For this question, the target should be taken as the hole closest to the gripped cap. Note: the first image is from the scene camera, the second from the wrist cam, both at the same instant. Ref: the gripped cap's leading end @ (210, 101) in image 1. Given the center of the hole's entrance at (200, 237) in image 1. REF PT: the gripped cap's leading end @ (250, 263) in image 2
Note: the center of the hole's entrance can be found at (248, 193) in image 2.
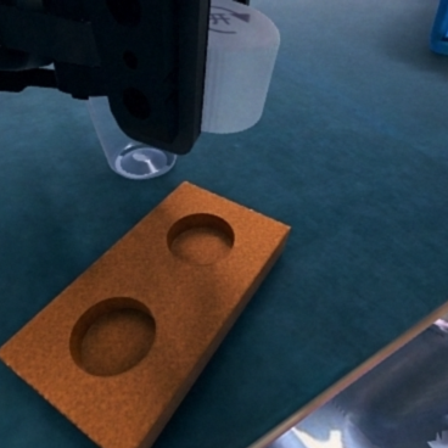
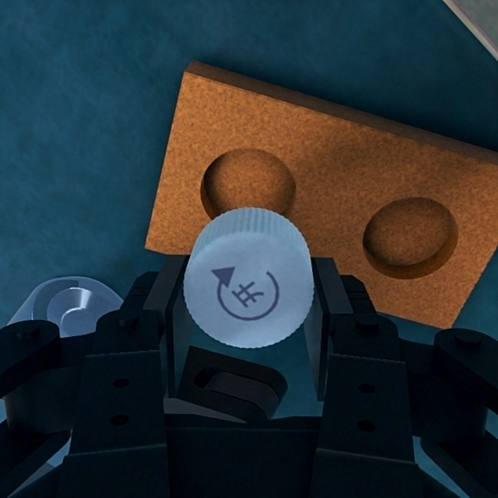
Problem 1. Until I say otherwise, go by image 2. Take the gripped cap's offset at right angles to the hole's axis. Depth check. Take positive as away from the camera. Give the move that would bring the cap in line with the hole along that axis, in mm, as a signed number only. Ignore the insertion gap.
+10
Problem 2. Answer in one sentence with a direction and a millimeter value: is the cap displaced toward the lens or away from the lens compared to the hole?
It is displaced 10 mm toward the lens.
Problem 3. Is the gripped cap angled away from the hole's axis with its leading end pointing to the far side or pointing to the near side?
Far side
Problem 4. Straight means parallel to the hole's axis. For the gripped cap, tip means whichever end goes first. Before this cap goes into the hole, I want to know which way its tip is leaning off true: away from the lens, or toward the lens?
Away from the lens
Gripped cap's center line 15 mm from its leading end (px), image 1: (217, 37)
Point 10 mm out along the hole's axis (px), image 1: (199, 223)
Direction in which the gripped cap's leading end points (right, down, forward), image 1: [-0.14, 0.46, 0.88]
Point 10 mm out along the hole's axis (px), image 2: (246, 205)
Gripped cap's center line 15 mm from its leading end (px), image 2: (248, 286)
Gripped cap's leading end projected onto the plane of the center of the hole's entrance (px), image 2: (259, 171)
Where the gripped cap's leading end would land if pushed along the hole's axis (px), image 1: (214, 247)
